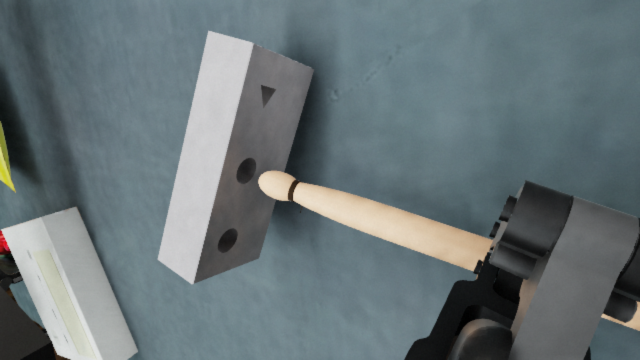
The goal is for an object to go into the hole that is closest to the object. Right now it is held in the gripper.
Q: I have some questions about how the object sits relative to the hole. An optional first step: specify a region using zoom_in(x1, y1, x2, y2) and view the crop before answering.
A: zoom_in(220, 130, 370, 280)
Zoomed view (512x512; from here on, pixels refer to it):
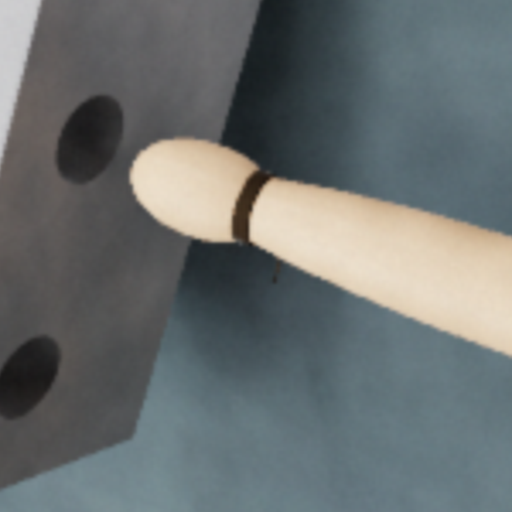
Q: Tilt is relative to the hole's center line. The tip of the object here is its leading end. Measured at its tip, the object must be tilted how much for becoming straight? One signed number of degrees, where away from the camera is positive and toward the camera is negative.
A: +9°
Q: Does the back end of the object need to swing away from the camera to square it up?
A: No
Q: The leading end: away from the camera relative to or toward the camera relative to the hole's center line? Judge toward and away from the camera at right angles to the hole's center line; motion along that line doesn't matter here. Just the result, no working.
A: toward
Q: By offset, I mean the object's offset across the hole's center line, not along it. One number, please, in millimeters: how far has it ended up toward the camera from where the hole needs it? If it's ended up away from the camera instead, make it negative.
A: +2.7 mm
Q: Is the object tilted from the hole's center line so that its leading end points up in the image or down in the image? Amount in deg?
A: down, 6 deg
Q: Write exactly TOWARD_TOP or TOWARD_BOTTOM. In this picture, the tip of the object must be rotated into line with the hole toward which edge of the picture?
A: TOWARD_TOP
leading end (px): [135, 166]
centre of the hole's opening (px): [90, 140]
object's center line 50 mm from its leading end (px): [441, 271]
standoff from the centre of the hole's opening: 11.7 mm
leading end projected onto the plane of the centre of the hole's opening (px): [79, 139]
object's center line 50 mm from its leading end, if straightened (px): [414, 300]
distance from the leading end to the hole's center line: 2.8 mm
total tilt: 11 deg
